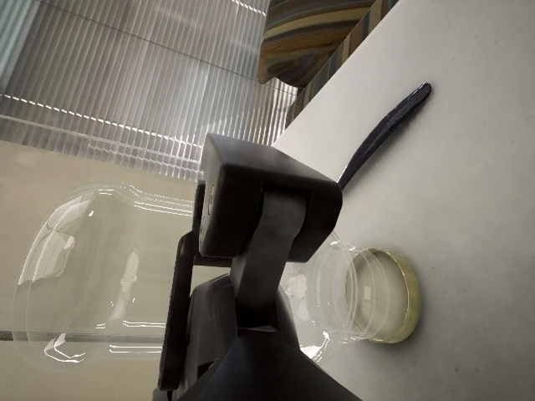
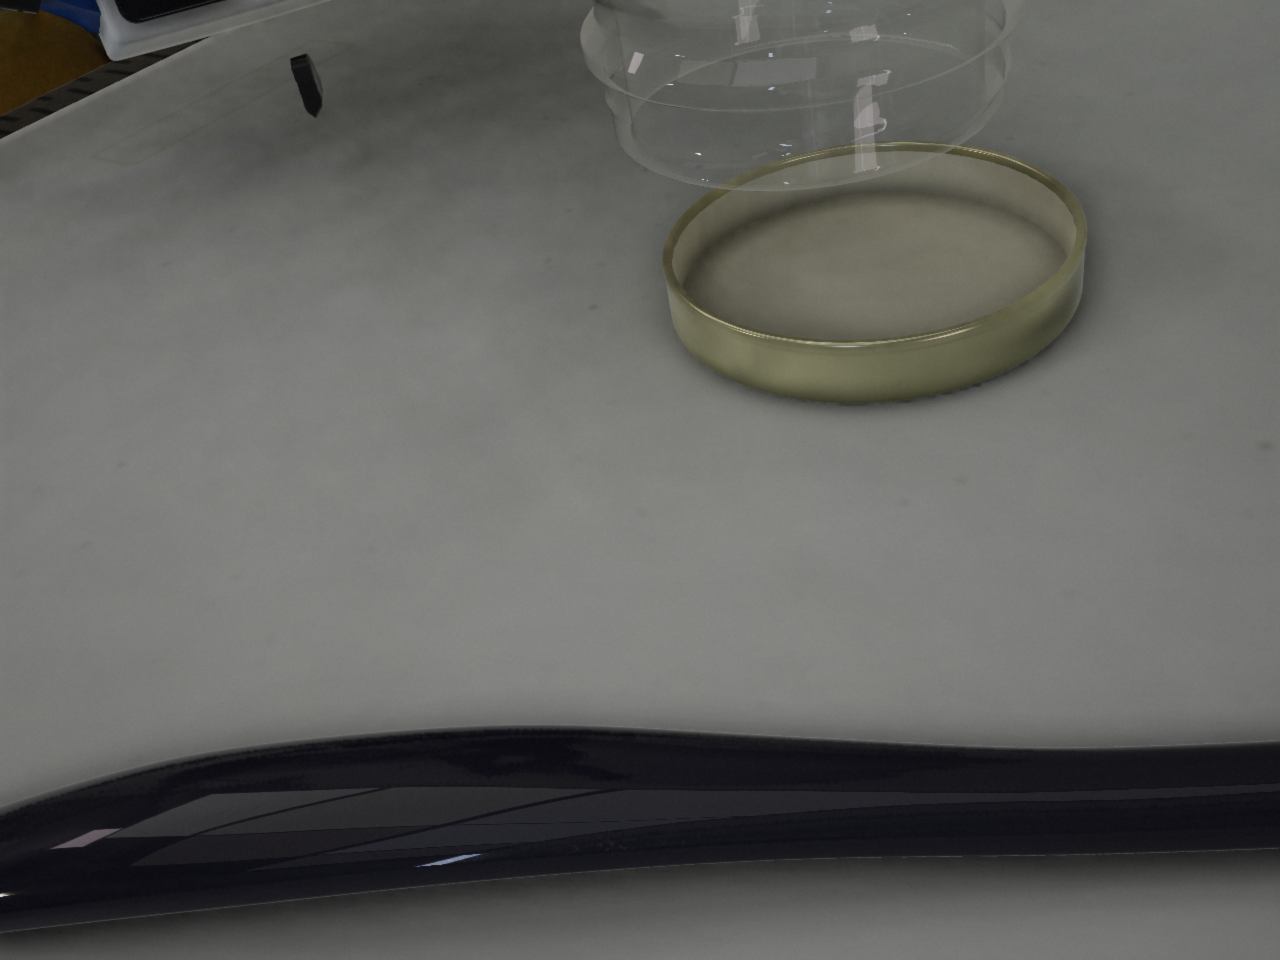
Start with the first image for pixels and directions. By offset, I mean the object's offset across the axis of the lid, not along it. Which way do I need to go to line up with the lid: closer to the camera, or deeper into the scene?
Deeper into the scene.

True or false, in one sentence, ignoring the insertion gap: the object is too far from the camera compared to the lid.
False, it is not too far from the camera.

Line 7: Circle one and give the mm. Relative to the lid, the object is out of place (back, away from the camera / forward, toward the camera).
Forward, toward the camera, 9 mm
